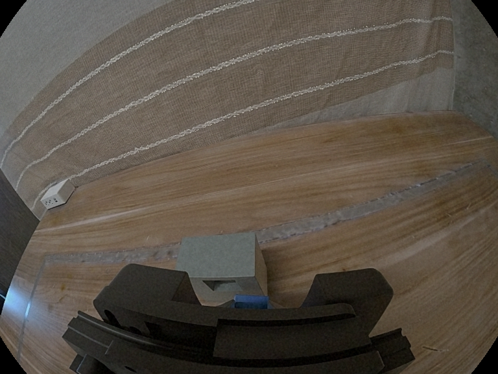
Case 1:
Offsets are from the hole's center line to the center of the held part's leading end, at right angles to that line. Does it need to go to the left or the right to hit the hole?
left
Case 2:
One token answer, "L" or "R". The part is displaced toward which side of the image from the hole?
R
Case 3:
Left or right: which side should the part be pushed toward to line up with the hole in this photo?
left
